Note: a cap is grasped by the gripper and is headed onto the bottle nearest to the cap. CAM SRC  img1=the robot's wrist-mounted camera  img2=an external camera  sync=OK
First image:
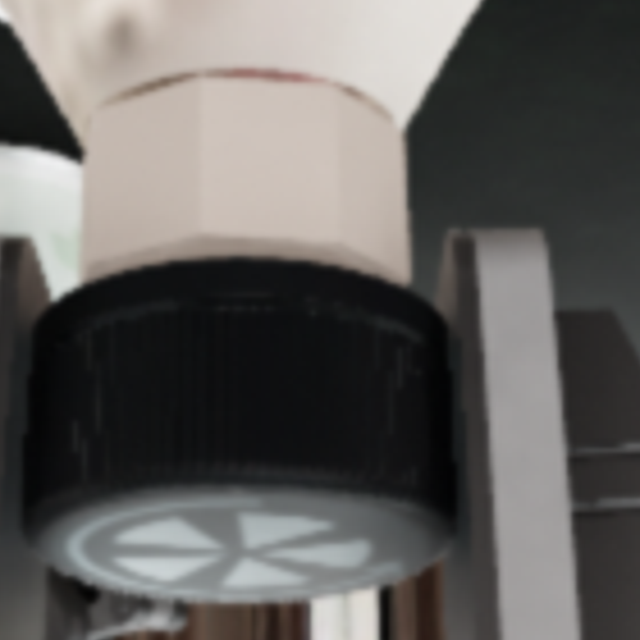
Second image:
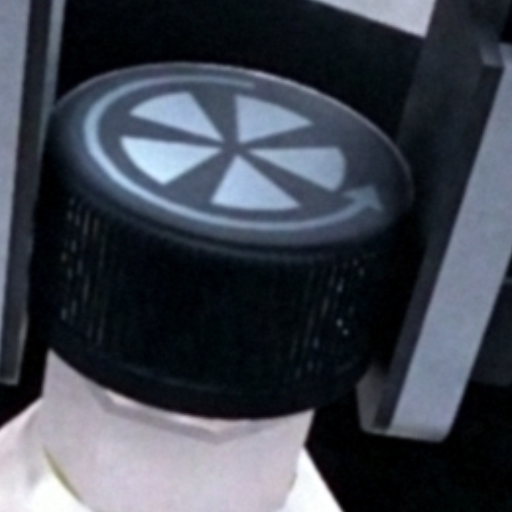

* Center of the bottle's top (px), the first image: [240, 295]
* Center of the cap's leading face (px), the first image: [240, 348]
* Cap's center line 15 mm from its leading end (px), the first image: [240, 538]
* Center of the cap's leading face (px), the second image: [201, 307]
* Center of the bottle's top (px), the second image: [194, 340]
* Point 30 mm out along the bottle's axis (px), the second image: [258, 56]
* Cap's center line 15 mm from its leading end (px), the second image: [231, 160]
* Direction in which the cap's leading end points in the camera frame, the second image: [-0.17, 0.77, 0.62]
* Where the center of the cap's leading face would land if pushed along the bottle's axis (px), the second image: [193, 342]
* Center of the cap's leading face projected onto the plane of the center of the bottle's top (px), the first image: [240, 296]
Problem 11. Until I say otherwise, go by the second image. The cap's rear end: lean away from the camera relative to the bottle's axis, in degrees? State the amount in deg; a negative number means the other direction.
+6
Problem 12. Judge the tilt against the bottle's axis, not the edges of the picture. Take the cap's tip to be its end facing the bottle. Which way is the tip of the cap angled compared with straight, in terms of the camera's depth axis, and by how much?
Toward the camera, 6°
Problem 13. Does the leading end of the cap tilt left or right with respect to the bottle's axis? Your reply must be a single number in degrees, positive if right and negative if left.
+1
